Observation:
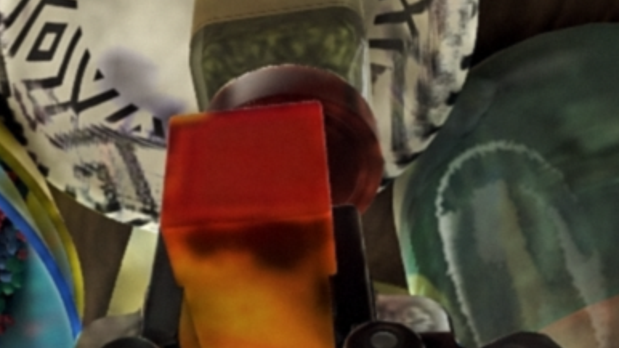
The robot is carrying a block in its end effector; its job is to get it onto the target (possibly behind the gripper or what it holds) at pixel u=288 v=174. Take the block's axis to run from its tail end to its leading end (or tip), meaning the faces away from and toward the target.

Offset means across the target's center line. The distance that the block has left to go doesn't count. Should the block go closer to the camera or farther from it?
Farther
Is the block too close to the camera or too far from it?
Too close
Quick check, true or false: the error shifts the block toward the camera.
True
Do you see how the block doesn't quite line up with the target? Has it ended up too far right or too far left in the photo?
It's ended up too far left.
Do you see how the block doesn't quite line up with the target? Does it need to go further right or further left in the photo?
It needs to go further right.
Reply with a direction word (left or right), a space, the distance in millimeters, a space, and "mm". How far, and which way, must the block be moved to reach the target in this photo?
right 5.8 mm
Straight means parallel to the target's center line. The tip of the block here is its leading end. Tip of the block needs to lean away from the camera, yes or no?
Yes
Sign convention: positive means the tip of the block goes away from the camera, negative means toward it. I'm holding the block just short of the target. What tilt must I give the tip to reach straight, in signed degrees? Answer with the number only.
5
